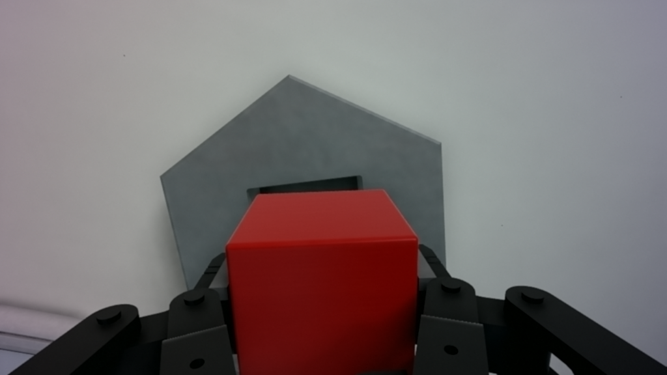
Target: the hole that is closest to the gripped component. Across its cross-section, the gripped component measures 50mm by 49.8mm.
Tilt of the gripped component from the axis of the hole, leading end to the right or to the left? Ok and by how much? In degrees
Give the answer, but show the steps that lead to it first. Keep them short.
Leading end at [323, 250]
50 mm back along its center line: [325, 326]
If it were straight, that would be at [325, 326]
The difference has a component of 0.7 px to the right
At about 3.68 px/mm, that's 0.7 / 3.68 = 0.2 mm
Its back end leans asin(0.2 / 50) = 0° that way
Answer: 0 degrees
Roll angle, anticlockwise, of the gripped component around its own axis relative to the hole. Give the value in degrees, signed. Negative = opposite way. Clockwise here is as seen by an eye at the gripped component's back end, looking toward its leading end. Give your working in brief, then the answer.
Across its leading end, its midline runs from [261, 253] to [384, 247]
Matched to the hole, that would run from [262, 257] to [384, 242]
So it's rolled about 5° clockwise
Answer: -5
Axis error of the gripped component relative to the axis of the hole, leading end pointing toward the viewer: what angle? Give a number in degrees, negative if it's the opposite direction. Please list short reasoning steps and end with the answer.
Leading end at [323, 250]
50 mm back along its center line: [325, 326]
If it were straight, that would be at [325, 326]
The difference has a component of 0.2 px toward the viewer
At about 3.22 px/mm, that's 0.2 / 3.22 = 0.1 mm
Its back end leans asin(0.1 / 50) = 0° that way
Answer: 0
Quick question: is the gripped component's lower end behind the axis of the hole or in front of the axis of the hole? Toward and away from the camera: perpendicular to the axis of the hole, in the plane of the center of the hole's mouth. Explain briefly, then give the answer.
Leading end at [323, 250], hole at [311, 235]
Gap along the axis ≈ 24.2 mm
Pushed straight in, it lands at [322, 228]
Its miss has a component of 7.1 px toward the viewer
Scale that way ≈ 1.98 px/mm
Offset = 7.1 / 1.98 = 3.6 mm
Answer: In front
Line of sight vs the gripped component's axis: 24 degrees
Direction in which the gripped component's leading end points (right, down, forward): [-0.04, -0.25, 0.97]
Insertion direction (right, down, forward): [-0.04, -0.25, 0.97]
